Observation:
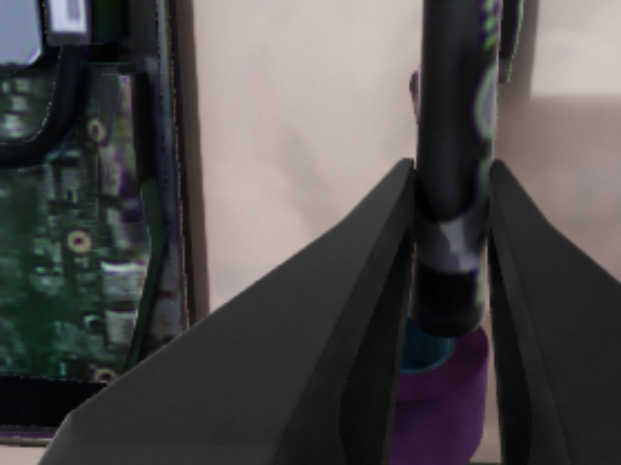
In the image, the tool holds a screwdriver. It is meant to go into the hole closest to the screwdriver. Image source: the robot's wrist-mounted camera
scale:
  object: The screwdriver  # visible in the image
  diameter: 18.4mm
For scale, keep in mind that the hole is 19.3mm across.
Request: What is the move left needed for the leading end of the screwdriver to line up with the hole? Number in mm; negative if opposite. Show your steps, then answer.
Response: Leading end at [447, 312], hole at [409, 340]
Gap along the axis ≈ 8.3 mm
Pushed straight in, it lands at [445, 344]
Its miss has a component of 36.2 px right
Scale that way ≈ 4.14 px/mm
Offset = 36.2 / 4.14 = 8.7 mm
Answer: 8.7
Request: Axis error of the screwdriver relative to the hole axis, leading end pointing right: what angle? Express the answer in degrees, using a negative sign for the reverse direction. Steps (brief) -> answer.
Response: Leading end at [447, 312]
50 mm back along its center line: [456, 118]
If it were straight, that would be at [458, 108]
The difference has a component of 3.4 px left
At about 4.66 px/mm, that's 3.4 / 4.66 = 0.7 mm
Its rear end leans asin(0.7 / 50) = 1° that way, so its leading end points right
Answer: 1
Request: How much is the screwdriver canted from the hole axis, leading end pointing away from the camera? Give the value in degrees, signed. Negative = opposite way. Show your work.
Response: If it were straight, the screwdriver would be seen about 56° from end-on
It's seen about 48° from end-on
Its rear end leans 56 - 48 = 8° towards the camera, so its leading end points away from the camera
Answer: 8
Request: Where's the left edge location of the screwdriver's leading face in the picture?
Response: [408, 312]
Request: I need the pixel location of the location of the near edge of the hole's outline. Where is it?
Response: [406, 369]
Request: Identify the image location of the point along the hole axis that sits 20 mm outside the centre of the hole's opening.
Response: [412, 264]
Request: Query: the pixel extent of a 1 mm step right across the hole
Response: 4.1
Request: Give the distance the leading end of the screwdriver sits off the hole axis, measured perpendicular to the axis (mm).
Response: 8.8 mm
